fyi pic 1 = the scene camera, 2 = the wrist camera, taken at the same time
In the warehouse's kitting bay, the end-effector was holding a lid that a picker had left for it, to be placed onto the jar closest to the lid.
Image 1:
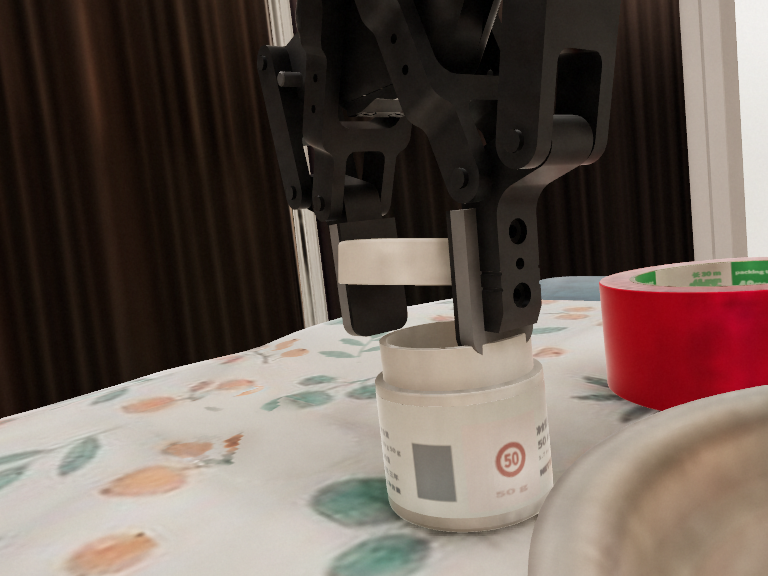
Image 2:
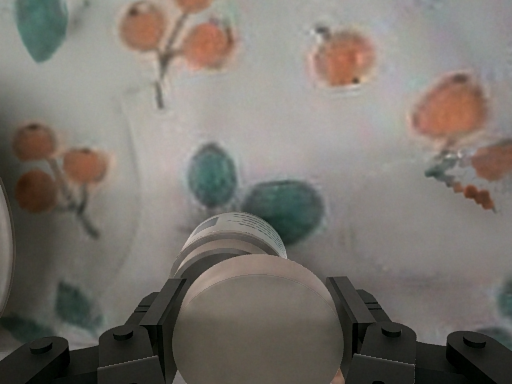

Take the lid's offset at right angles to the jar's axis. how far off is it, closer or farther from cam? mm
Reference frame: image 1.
farther, 8.9 mm

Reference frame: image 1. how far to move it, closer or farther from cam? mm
closer, 8.9 mm

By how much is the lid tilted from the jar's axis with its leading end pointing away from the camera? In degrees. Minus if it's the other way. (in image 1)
-5.2

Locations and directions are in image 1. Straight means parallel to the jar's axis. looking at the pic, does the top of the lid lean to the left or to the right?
right
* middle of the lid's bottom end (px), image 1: (424, 283)
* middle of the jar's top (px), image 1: (453, 332)
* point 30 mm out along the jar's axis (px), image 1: (442, 227)
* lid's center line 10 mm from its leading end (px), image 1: (424, 249)
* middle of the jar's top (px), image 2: (226, 305)
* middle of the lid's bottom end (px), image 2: (258, 325)
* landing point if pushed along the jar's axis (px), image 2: (258, 306)
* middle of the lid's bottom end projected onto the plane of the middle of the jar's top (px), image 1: (428, 329)

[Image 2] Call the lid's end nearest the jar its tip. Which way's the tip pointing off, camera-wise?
Toward the camera.
